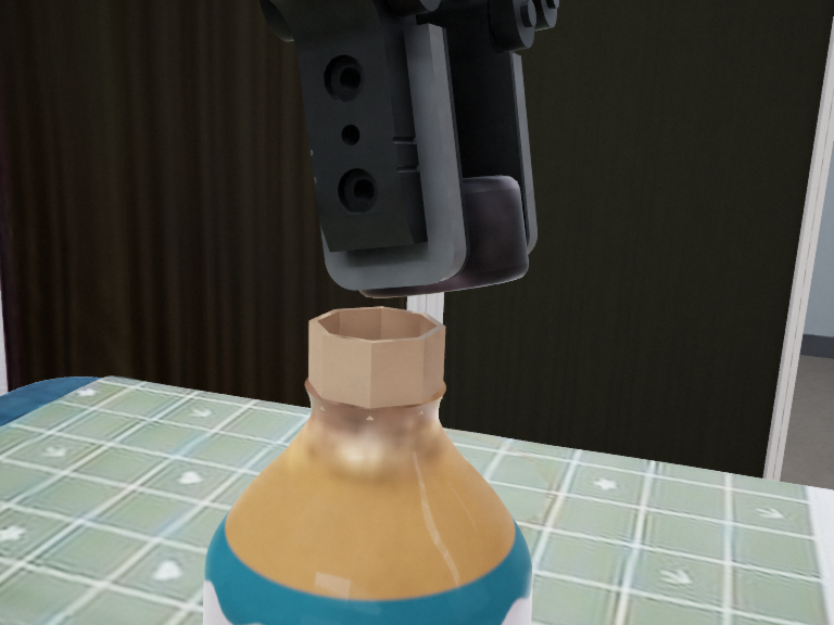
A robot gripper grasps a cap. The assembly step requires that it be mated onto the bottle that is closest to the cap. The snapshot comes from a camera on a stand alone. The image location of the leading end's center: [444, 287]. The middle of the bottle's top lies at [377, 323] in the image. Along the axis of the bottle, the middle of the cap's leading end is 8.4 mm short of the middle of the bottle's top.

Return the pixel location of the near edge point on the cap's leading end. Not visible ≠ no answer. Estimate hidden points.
[444, 293]

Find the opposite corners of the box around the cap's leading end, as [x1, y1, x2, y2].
[360, 275, 529, 300]

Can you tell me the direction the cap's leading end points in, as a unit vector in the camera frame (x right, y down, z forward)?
[0.14, 0.99, 0.08]

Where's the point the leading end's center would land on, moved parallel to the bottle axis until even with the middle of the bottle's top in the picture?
[442, 333]

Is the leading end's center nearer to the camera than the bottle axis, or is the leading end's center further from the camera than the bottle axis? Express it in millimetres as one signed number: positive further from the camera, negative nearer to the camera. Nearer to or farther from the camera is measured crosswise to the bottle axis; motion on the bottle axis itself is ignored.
-5

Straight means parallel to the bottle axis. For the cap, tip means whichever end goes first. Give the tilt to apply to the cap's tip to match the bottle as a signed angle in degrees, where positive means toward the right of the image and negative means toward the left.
-10.2°

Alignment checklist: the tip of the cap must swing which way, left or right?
left

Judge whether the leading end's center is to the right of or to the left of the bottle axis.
Right

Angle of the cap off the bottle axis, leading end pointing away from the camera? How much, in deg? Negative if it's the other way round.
-10.3
